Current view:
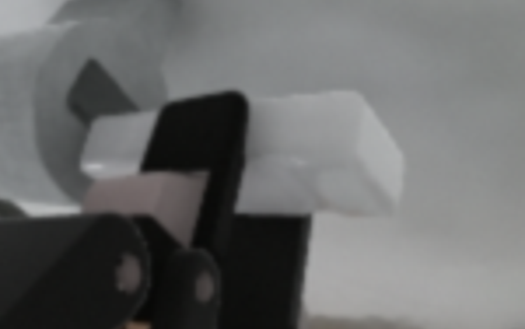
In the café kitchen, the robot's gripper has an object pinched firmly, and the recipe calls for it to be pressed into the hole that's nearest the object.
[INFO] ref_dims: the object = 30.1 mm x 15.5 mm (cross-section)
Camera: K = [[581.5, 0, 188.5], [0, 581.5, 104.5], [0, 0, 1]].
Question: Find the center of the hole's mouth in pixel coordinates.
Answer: (110, 114)
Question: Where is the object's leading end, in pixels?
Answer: (118, 165)
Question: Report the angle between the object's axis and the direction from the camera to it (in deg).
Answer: 47 degrees
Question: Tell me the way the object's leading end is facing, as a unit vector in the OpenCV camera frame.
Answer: [-0.81, 0.09, 0.59]
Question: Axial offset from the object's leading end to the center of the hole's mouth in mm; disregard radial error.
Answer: 3.3 mm
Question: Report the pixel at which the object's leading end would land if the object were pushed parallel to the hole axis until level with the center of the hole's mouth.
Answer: (109, 165)
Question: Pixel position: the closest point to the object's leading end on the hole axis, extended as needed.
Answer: (119, 114)
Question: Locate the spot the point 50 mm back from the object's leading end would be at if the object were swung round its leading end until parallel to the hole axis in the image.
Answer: (287, 175)
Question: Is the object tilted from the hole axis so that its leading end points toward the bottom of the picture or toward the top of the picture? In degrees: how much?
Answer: down, 4 degrees
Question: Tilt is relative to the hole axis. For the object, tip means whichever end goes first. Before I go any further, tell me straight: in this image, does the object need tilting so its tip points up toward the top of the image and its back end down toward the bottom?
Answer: Yes
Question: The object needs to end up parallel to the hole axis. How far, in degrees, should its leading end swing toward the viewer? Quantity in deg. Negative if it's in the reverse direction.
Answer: -1
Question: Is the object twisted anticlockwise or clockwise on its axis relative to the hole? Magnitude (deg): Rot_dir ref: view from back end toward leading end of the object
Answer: anticlockwise, 9 degrees
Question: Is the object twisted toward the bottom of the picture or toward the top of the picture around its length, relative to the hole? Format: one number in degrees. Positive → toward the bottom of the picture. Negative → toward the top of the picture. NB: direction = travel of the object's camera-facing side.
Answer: +9
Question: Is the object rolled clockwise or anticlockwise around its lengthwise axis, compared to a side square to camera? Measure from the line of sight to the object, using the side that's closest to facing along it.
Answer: clockwise
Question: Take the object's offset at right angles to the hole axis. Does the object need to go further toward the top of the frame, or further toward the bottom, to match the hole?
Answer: Further toward the top
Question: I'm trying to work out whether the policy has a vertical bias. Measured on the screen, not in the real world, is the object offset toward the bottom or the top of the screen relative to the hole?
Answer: Bottom
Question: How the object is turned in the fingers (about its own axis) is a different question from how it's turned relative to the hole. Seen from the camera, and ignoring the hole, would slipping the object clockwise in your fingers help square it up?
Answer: Yes
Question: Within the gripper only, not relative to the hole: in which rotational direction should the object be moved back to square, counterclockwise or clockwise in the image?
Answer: Clockwise
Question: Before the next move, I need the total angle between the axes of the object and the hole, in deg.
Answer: 4 degrees
